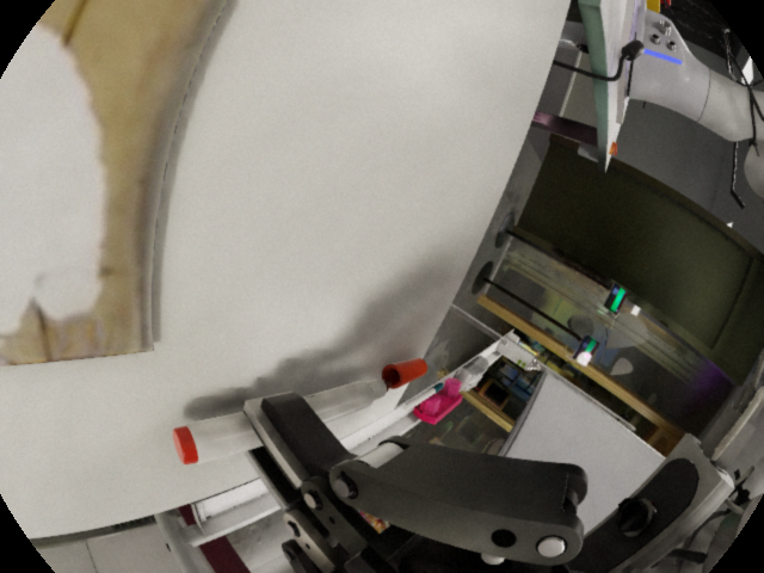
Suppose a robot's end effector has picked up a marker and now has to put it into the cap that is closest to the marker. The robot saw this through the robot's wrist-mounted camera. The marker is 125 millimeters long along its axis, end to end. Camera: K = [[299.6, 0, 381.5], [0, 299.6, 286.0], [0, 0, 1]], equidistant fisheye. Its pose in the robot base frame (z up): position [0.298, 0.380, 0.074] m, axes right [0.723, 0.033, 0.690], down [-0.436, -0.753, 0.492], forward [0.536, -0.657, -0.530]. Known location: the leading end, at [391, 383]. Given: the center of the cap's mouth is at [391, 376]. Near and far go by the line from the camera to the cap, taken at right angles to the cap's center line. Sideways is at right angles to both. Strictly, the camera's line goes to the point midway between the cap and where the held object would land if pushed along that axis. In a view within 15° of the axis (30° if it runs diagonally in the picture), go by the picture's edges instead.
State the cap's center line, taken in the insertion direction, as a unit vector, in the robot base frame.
[0.84, -0.55, 0.00]

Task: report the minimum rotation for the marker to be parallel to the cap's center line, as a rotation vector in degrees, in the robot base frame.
[0, 0, -1]

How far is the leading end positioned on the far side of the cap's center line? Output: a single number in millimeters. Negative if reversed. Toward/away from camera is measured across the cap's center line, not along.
-4.3

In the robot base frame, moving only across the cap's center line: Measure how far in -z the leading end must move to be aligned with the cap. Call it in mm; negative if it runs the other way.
5.6
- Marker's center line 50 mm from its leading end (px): [331, 404]
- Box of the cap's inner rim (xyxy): [384, 367, 399, 385]
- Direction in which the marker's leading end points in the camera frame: [0.59, 0.04, 0.80]
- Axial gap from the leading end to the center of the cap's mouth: 8.2 mm
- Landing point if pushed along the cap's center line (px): [398, 380]
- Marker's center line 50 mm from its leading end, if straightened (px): [332, 403]
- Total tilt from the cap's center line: 0.8°
